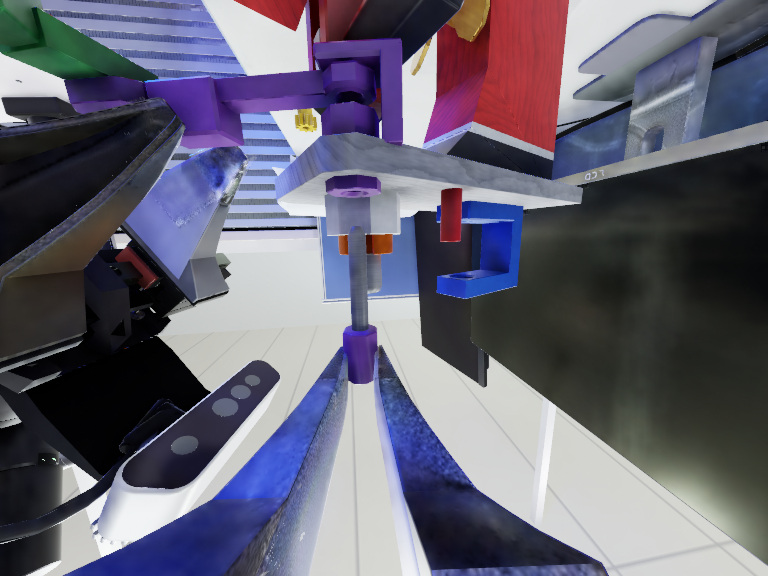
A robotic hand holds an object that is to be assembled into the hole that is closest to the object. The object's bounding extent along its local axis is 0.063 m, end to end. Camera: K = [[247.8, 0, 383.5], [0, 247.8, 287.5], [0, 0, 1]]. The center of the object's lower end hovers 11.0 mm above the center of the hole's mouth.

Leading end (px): (356, 226)
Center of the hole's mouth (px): (354, 193)
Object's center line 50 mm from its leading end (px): (360, 347)
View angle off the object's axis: 87 degrees
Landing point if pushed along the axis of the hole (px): (354, 196)
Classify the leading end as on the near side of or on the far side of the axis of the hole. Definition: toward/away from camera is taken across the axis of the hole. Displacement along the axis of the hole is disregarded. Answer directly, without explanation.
Far side
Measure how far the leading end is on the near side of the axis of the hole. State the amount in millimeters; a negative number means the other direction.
-5
